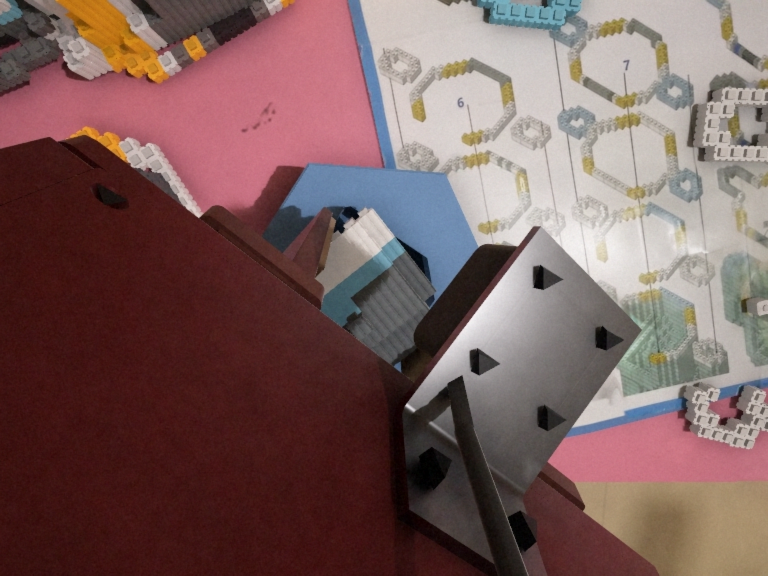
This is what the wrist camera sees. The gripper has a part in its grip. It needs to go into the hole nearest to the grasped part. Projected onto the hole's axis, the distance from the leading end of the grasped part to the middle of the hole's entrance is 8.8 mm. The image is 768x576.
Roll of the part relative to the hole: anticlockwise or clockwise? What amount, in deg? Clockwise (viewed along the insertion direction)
18 deg clockwise
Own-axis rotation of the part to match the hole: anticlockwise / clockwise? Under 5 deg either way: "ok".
anticlockwise
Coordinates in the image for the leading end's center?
(365,290)
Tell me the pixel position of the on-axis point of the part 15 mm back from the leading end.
(366,299)
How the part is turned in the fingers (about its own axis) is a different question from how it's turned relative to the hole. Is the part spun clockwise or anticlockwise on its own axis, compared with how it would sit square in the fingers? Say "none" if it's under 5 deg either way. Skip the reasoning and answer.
clockwise
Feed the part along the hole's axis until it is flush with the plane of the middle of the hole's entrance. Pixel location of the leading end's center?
(364,286)
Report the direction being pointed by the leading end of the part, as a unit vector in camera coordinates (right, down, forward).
[-0.06, -0.19, 0.98]
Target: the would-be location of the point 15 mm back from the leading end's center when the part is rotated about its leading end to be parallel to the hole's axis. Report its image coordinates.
(365,298)
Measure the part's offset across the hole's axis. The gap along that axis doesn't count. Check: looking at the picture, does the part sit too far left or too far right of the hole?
Too far left
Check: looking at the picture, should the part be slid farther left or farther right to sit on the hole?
Farther right
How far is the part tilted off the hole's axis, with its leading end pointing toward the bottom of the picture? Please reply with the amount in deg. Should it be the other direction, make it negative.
-1
